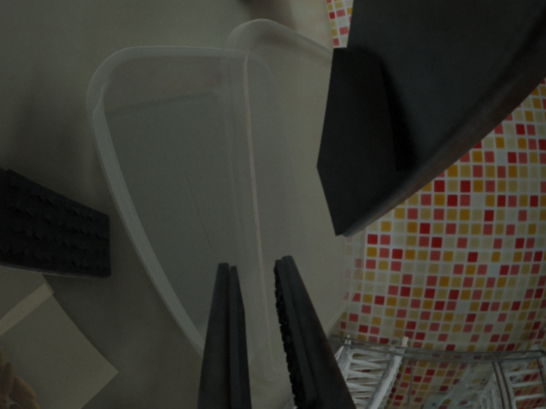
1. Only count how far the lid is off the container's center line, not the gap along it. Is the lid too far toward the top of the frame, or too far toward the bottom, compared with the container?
Too far toward the top
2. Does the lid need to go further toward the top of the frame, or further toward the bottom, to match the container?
Further toward the bottom
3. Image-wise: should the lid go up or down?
Down
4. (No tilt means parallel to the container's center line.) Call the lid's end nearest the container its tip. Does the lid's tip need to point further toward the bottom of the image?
Yes
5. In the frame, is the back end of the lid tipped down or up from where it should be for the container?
down
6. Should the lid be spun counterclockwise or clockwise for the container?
Counterclockwise
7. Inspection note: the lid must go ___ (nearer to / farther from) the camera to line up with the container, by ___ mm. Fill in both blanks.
Nearer to, 22.3 mm
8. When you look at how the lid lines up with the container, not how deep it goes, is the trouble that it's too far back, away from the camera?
Yes
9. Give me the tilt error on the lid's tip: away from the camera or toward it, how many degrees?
Away from the camera, 7°
